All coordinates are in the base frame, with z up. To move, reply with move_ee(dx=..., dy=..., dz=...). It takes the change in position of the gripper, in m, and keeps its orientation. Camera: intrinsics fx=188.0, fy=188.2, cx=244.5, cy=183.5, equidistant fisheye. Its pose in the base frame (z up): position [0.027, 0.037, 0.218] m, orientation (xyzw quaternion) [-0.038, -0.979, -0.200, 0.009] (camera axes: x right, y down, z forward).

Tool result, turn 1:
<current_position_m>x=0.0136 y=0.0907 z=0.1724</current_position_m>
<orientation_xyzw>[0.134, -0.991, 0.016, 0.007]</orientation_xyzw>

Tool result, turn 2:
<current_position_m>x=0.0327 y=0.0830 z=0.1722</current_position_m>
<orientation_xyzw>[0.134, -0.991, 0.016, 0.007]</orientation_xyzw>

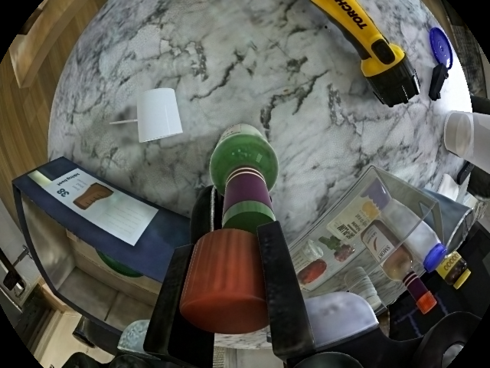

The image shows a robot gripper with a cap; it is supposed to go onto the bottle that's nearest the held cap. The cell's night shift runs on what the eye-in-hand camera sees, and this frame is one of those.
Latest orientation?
[0.134, -0.991, 0.016, 0.007]
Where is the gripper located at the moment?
x=0.0327 y=0.0830 z=0.1722
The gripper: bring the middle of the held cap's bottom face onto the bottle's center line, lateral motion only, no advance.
move_ee(dx=-0.0065, dy=-0.0001, dz=0.0000)
